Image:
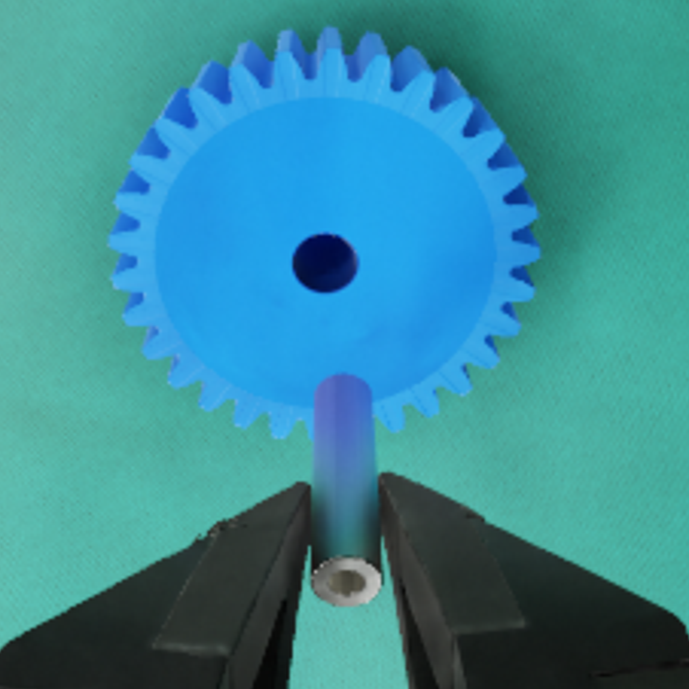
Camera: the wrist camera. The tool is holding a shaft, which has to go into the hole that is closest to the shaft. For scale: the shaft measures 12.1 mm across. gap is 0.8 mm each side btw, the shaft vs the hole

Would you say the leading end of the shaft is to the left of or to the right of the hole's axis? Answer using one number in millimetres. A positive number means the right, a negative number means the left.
2.4
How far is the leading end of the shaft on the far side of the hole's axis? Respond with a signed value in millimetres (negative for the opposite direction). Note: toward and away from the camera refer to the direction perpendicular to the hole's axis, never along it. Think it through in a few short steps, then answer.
Leading end at (343, 396), hole at (325, 263)
Gap along the axis ≈ 27.7 mm
Pushed straight in, it lands at (339, 334)
Its miss has a component of 71.7 px further from the camera
Scale that way ≈ 3.94 px/mm
Offset = 71.7 / 3.94 = 18.2 mm
So: 18.2
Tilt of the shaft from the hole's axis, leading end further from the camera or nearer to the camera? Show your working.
Leading end at (343, 396)
50 mm back along its center line: (346, 568)
If it were straight, that would be at (351, 556)
The difference has a component of 12.2 px further from the camera
At about 4.53 px/mm, that's 12.2 / 4.53 = 2.7 mm
Its tail end leans asin(2.7 / 50) = 3° that way, so its leading end points nearer to the camera
So: nearer
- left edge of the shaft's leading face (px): (314, 397)
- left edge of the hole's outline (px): (294, 265)
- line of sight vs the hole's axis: 23 degrees
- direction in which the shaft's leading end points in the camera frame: [0.02, -0.66, 0.75]
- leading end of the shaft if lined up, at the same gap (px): (327, 318)
